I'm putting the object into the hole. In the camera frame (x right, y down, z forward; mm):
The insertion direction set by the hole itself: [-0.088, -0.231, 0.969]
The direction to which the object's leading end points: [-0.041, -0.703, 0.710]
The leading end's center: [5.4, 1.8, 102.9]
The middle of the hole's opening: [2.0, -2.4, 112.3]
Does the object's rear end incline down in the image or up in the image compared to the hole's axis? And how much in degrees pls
31° down
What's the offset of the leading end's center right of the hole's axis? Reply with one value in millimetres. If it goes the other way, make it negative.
2.5
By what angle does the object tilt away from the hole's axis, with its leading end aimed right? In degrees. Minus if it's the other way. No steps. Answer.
2
